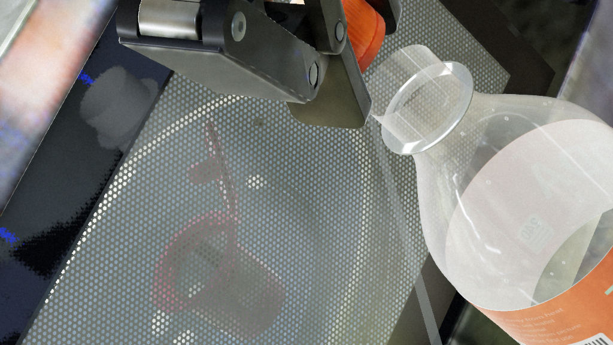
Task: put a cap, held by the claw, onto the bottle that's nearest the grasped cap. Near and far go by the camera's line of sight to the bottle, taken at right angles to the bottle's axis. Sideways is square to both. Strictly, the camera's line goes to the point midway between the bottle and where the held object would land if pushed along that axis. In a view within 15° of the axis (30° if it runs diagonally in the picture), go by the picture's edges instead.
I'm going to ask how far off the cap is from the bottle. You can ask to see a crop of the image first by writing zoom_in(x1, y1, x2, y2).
zoom_in(300, 0, 590, 290)
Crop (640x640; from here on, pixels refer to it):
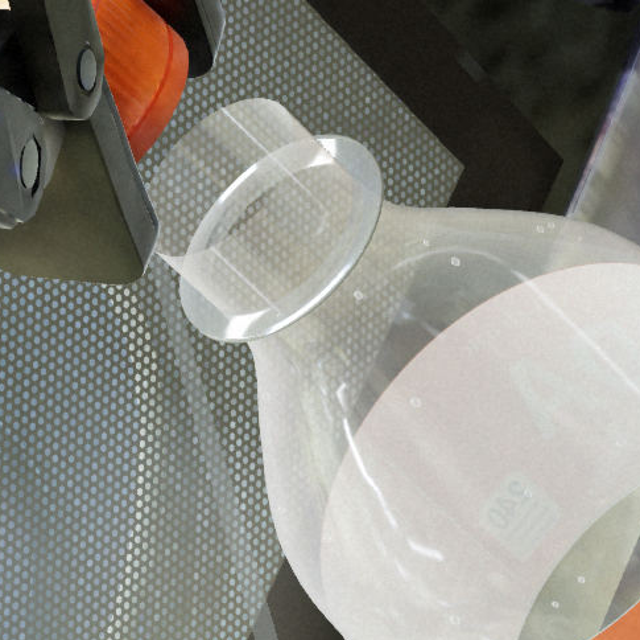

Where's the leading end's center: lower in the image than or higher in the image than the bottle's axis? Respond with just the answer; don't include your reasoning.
lower

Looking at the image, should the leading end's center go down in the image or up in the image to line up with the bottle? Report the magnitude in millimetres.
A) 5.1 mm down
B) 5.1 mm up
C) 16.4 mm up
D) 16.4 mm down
B

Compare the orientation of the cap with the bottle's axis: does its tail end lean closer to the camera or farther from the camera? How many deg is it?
3° farther

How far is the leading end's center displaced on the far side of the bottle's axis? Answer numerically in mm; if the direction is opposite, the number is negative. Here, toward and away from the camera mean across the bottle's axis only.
-4.2

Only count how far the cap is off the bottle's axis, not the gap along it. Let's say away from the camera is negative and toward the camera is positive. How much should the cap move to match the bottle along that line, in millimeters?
-4.2 mm

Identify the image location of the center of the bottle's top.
[275, 233]

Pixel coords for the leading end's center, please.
[98, 120]

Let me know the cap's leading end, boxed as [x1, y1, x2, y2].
[11, 26, 188, 215]

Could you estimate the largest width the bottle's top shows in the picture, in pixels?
246

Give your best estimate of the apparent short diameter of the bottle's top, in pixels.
140

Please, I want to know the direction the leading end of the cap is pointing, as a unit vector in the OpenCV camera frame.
[0.66, 0.55, 0.51]

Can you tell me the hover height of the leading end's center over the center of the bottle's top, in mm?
34.6

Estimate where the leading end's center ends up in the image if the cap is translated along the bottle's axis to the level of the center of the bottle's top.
[262, 273]
